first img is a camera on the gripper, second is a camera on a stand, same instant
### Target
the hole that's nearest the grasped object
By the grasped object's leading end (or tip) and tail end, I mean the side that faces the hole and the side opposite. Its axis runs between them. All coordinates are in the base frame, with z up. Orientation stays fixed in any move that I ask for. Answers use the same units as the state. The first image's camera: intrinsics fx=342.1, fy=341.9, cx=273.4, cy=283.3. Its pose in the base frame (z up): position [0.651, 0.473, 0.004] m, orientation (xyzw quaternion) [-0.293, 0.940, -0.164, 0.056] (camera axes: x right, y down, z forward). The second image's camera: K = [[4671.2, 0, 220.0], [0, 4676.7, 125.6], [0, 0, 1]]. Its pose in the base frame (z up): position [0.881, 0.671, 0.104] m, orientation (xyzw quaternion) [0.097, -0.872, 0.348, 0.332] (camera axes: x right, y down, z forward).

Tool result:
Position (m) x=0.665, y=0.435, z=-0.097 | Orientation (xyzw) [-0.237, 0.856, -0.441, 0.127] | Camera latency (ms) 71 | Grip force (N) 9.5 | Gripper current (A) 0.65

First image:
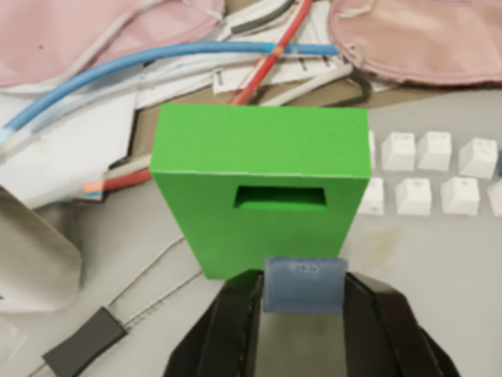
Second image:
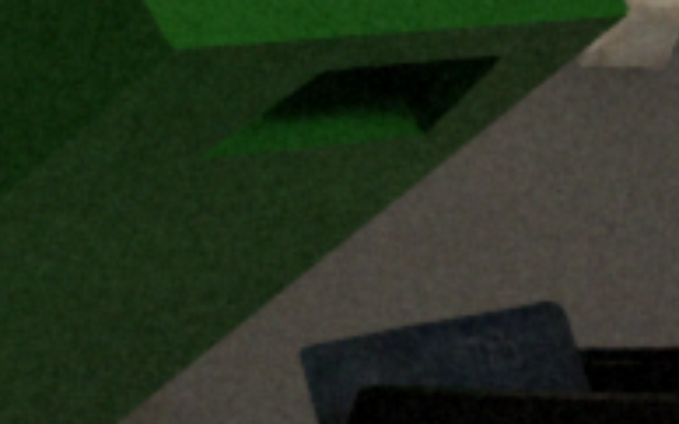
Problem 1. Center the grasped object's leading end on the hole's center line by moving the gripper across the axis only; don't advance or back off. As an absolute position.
x=0.672, y=0.440, z=-0.088
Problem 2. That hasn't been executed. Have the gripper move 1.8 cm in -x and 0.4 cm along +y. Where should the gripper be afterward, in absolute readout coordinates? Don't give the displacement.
x=0.647, y=0.439, z=-0.097
